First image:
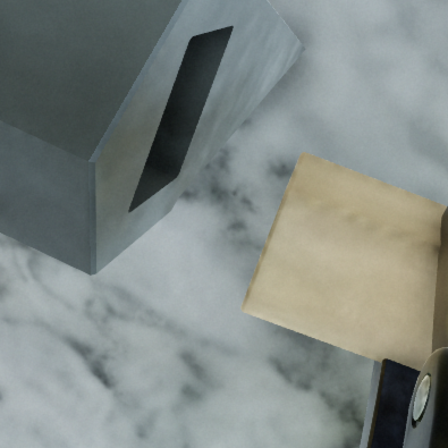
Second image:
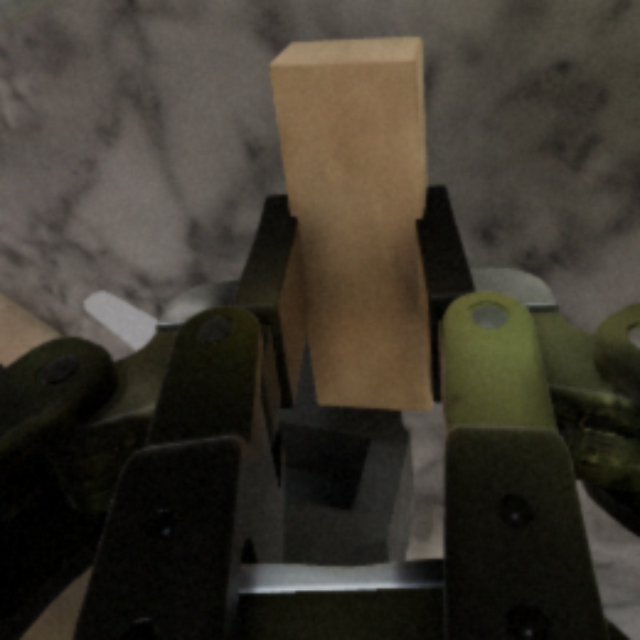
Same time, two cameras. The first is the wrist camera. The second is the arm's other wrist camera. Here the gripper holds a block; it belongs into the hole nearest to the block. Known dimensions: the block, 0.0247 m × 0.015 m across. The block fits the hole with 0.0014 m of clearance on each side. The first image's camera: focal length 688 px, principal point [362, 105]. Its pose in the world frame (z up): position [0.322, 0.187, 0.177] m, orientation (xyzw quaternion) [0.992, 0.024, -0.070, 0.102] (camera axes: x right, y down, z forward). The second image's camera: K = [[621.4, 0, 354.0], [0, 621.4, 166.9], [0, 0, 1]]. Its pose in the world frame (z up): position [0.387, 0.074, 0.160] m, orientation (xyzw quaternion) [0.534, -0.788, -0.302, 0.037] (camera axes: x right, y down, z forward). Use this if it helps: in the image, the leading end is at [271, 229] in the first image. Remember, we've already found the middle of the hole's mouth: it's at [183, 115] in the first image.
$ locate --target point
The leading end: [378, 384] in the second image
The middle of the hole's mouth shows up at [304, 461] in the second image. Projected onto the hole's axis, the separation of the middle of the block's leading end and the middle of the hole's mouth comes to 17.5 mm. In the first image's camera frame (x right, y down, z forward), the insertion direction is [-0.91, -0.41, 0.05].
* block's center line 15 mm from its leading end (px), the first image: [354, 260]
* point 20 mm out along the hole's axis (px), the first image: [305, 170]
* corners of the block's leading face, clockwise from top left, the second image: [330, 358], [435, 363], [432, 414], [316, 406]
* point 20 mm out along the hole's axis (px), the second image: [292, 404]
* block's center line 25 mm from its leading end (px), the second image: [369, 291]
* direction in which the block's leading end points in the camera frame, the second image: [0.08, 0.91, 0.41]
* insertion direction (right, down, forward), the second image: [0.09, 0.85, 0.51]
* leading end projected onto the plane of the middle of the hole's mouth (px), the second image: [383, 434]
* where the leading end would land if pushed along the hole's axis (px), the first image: [177, 185]
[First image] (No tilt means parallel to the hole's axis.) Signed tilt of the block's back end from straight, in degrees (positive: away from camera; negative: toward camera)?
+5°
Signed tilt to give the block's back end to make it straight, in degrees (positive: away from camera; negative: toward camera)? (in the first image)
-5°
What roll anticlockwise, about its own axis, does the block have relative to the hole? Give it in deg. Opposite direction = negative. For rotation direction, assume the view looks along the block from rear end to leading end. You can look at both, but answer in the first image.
7
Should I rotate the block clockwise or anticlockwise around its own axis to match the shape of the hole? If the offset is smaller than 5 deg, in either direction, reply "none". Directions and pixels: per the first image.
clockwise
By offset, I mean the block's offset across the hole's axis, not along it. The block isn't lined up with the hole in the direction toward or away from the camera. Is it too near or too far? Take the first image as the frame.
Too far
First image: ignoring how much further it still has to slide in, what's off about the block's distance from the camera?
it's too far
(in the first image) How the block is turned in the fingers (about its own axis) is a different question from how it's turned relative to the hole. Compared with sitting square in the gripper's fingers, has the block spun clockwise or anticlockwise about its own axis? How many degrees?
8 deg clockwise
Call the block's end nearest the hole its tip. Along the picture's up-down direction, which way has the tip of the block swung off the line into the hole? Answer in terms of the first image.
Downward
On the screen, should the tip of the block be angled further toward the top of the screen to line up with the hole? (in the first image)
Yes
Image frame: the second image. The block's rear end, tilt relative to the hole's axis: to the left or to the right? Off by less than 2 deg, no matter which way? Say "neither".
neither
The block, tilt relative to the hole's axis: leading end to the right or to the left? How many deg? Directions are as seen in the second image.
1 deg left
